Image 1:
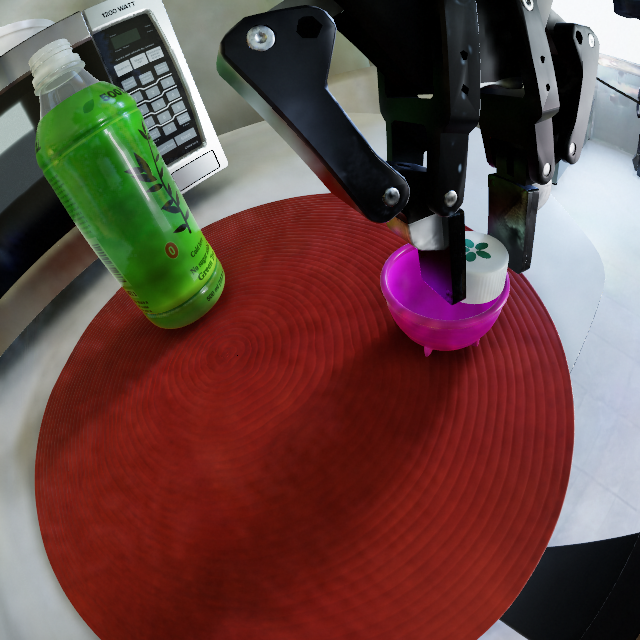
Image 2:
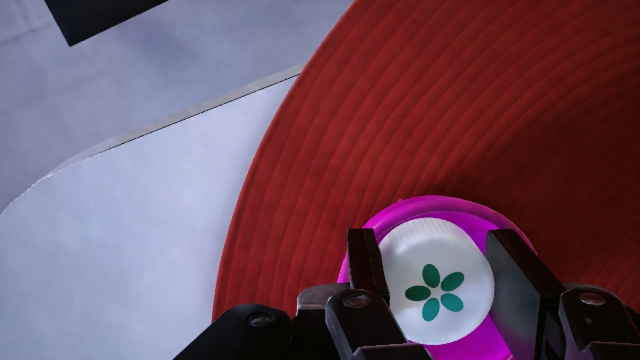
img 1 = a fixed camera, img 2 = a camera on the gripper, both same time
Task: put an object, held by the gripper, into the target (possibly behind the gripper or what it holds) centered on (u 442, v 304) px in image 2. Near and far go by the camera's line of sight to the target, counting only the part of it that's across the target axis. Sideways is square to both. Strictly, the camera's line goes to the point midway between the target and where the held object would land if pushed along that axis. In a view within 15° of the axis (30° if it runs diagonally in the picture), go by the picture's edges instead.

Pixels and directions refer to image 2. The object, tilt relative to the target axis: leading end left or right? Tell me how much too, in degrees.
1° right
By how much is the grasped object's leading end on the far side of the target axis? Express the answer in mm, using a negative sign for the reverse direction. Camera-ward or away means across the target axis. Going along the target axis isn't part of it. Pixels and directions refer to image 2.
-12
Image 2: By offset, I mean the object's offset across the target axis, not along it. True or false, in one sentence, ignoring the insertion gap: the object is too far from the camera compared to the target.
False, it is not too far from the camera.
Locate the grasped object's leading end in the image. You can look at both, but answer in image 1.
(470,280)
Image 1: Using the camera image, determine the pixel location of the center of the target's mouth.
(445,273)
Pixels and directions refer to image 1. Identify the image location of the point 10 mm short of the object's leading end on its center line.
(472,261)
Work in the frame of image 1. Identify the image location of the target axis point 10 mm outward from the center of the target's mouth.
(445,255)
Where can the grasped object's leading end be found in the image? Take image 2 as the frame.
(425,268)
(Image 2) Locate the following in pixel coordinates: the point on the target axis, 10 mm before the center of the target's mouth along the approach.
(450,319)
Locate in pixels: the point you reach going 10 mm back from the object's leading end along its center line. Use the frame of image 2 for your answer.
(432,283)
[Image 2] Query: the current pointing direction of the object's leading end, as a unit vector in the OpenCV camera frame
[-0.02, -0.23, 0.97]
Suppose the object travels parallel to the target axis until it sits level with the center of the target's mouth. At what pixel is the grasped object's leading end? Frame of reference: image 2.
(423,266)
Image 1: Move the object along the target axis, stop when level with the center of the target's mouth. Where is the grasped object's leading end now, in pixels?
(470,283)
